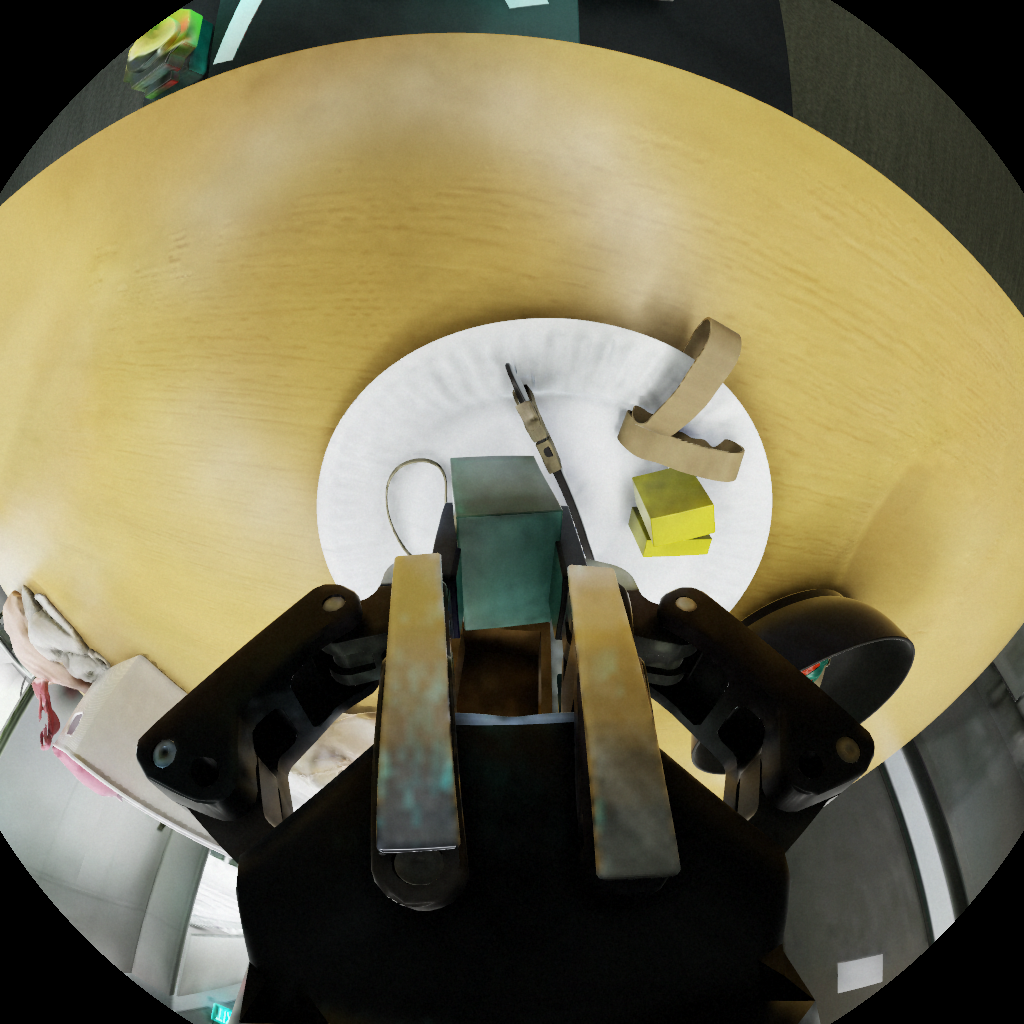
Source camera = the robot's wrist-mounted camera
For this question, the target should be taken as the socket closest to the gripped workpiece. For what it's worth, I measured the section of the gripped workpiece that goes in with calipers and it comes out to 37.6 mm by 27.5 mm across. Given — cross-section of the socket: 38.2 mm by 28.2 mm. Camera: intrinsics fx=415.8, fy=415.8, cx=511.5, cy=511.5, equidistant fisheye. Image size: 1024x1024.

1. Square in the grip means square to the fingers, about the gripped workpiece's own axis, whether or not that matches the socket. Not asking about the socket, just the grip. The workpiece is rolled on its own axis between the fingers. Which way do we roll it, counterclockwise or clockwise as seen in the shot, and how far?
Clockwise, 8°

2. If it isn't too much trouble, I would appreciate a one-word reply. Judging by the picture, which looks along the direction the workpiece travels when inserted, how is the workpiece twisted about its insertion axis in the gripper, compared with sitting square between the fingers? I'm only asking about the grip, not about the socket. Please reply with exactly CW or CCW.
CCW

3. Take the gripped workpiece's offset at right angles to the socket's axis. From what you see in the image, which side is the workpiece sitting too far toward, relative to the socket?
The right

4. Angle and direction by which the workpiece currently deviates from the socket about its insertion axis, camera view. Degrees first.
12° counterclockwise

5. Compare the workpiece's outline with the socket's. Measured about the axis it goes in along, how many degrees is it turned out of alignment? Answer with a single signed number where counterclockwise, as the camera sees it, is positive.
+12 degrees

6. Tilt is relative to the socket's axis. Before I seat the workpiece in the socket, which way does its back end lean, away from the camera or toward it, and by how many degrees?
Away from the camera, by 4 degrees.

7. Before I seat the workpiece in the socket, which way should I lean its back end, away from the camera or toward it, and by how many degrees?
Toward the camera, by 4 degrees.

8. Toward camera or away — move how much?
22.4 mm toward the camera.

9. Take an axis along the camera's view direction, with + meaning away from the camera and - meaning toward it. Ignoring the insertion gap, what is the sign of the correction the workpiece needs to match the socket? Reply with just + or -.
-
